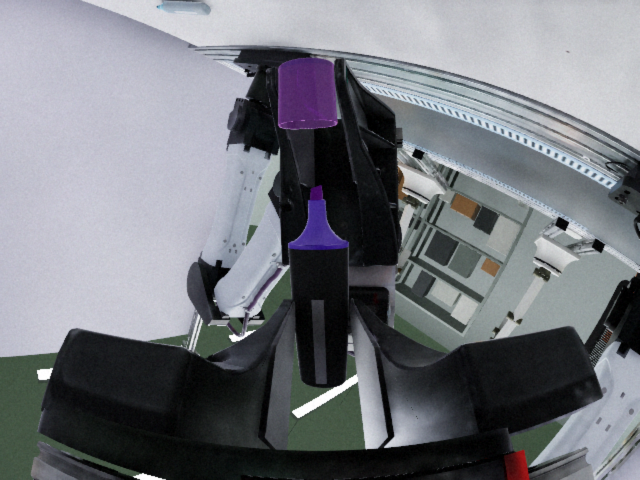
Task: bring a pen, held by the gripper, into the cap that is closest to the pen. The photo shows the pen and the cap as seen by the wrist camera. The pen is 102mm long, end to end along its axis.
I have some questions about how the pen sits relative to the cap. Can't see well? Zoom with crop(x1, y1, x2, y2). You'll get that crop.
crop(220, 90, 390, 260)
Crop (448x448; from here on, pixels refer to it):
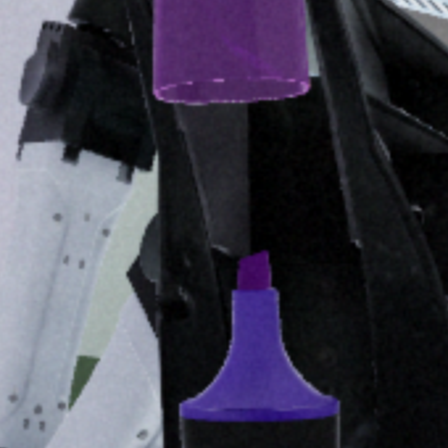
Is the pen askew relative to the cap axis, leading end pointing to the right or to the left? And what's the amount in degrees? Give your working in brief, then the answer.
Leading end at [254, 250]
30 mm back along its center line: [260, 424]
If it were straight, that would be at [259, 426]
The difference has a component of 1.0 px to the right
At about 5.78 px/mm, that's 1.0 / 5.78 = 0.2 mm
Its rear end leans asin(0.2 / 30) = 0° that way
Answer: 0°
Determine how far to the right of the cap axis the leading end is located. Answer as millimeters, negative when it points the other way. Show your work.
Leading end at [254, 250], cap at [231, 91]
Gap along the axis ≈ 28.2 mm
Pushed straight in, it lands at [249, 89]
Its miss has a component of 18.0 px to the right
Scale that way ≈ 5.82 px/mm
Offset = 18.0 / 5.82 = 3.1 mm
Answer: 3.1
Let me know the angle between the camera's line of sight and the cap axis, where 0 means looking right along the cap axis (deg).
76°
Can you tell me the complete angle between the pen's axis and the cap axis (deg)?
2°
